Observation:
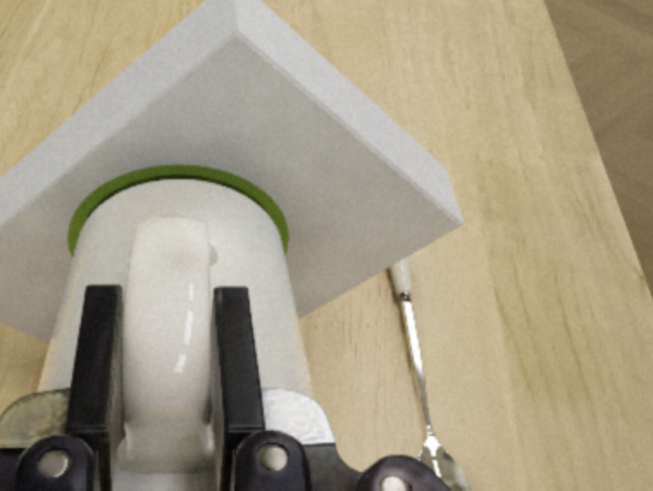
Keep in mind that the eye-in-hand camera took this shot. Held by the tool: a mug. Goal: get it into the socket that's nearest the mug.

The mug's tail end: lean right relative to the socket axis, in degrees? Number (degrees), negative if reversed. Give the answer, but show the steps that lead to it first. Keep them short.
Leading end at (180, 252)
50 mm back along its center line: (177, 377)
If it were straight, that would be at (179, 384)
The difference has a component of 1.9 px left
At about 3.46 px/mm, that's 1.9 / 3.46 = 0.5 mm
Its tail end leans asin(0.5 / 50) = 1° that way, so its leading end points right
Answer: -1

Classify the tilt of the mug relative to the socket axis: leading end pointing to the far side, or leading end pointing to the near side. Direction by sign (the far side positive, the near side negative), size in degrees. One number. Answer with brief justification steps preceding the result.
Leading end at (180, 252)
50 mm back along its center line: (177, 377)
If it were straight, that would be at (179, 384)
The difference has a component of 6.4 px to the near side
At about 1.88 px/mm, that's 6.4 / 1.88 = 3.4 mm
Its tail end leans asin(3.4 / 50) = 4° that way, so its leading end points to the far side
Answer: 4

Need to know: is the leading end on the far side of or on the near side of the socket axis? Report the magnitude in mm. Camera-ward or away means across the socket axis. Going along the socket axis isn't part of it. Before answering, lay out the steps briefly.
Leading end at (180, 252), socket at (179, 244)
Gap along the axis ≈ 18.0 mm
Pushed straight in, it lands at (181, 213)
Its miss has a component of 30.7 px to the near side
Scale that way ≈ 1.87 px/mm
Offset = 30.7 / 1.87 = 16.4 mm
Answer: 16.4 mm to the near side
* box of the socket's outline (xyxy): [81, 174, 276, 303]
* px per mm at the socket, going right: 2.7
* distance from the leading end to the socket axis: 16.4 mm
